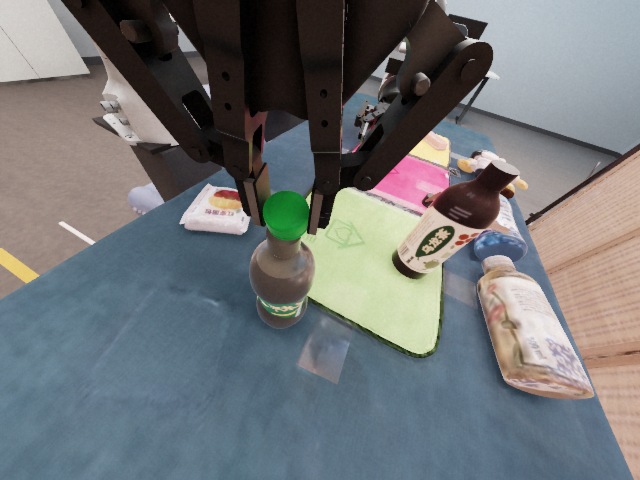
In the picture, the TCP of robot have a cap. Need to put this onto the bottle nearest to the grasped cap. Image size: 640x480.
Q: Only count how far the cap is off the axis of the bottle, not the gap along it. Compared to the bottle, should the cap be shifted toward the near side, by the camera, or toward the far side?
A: Toward the near side, 4.8 mm.

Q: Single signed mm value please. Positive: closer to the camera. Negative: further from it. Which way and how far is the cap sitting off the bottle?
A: -4.8

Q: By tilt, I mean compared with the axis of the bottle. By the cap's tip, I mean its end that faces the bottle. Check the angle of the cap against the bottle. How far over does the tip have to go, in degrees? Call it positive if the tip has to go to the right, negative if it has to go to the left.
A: -6°

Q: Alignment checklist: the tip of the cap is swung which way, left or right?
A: right

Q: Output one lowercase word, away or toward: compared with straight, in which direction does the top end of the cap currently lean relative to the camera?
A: toward

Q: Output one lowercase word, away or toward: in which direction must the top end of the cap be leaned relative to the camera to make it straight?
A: away

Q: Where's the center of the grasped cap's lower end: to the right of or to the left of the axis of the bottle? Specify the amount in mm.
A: right, 2.6 mm

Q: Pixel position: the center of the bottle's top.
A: (284, 231)

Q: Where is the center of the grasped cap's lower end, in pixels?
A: (288, 220)

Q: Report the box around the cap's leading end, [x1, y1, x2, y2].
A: [266, 202, 309, 240]

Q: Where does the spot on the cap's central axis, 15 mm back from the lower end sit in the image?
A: (286, 211)

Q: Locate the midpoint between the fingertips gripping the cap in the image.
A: (288, 214)

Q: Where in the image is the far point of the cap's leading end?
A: (288, 202)

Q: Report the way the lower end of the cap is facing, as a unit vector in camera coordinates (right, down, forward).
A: [-0.08, 0.32, 0.95]

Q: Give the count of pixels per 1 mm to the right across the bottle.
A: 1.4

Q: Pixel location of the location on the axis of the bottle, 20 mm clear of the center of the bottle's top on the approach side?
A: (284, 212)

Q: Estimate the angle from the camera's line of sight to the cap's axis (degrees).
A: 25°

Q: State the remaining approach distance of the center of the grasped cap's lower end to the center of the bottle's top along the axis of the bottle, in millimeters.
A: 6.9 mm

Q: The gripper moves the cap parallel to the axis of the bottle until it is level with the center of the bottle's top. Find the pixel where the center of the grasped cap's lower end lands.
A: (288, 227)
